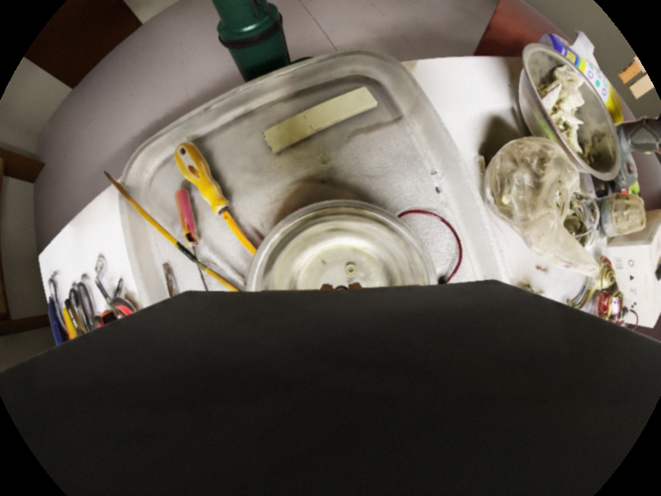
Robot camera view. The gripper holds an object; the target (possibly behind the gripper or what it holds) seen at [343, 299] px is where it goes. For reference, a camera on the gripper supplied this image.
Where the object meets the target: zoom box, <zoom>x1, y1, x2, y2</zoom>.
<zoom>170, 90, 500, 420</zoom>
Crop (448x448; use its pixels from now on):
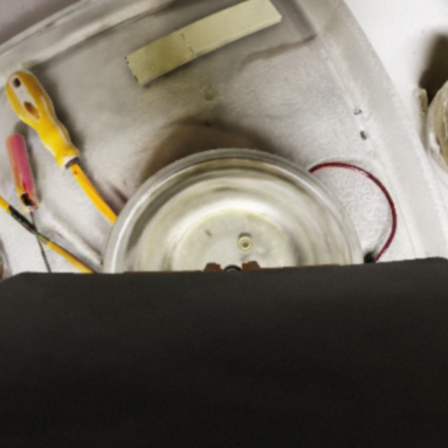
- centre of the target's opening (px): [235, 284]
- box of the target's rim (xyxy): [111, 159, 355, 396]
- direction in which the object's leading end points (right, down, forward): [0.03, -0.09, 1.00]
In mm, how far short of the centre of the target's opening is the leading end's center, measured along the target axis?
Unclear when looking along the axis: roughly 0 to 14 mm. A side view would help.
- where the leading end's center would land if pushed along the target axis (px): [231, 271]
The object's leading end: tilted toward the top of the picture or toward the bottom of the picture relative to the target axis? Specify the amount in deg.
Can't tell exactly from this view: somewhere between 31 degrees up and 49 degrees down. A closer look or another angle would help.
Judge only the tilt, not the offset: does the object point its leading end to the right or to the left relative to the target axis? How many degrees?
Hard to tell from this view: probably between 23 degrees left and 57 degrees right. A closer look or another angle would help.
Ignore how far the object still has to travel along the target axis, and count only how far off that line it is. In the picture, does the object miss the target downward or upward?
It misses upward in the picture.
